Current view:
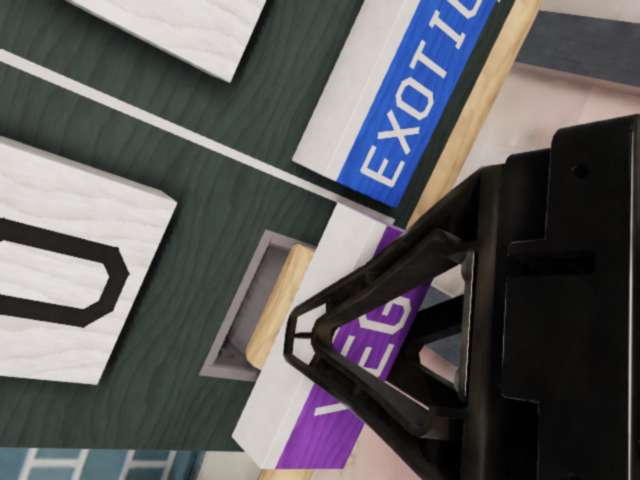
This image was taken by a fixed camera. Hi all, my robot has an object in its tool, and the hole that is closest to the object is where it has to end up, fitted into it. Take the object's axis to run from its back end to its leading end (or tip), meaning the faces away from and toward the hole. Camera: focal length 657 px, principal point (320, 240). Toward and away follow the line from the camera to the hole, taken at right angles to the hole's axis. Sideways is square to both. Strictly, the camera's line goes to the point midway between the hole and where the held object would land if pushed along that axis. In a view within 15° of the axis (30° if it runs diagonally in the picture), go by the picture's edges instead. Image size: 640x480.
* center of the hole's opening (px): (265, 310)
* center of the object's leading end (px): (286, 302)
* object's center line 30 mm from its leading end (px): (344, 345)
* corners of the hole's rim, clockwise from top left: (269, 244), (314, 258), (261, 371), (213, 365)
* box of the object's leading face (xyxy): [243, 242, 327, 357]
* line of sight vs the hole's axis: 44.5°
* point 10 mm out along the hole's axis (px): (282, 324)
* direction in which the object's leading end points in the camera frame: [-0.60, -0.35, 0.72]
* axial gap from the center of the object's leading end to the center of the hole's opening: 2.2 mm
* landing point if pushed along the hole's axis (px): (282, 299)

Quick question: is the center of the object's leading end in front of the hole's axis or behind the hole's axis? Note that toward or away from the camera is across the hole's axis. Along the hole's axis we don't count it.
behind

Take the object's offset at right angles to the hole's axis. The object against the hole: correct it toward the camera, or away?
toward the camera

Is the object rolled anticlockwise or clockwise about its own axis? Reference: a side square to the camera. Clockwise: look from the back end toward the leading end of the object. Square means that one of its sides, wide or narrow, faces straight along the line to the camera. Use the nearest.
anticlockwise

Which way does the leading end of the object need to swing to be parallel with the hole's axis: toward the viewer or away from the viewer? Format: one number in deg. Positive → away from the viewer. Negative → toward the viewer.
-0.9

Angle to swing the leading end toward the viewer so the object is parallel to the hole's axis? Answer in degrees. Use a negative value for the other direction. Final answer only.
+0.9

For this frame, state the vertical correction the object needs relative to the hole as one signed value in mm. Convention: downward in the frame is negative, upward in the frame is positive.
-6.2 mm

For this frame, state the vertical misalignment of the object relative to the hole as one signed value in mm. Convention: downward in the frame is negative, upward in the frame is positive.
+6.2 mm
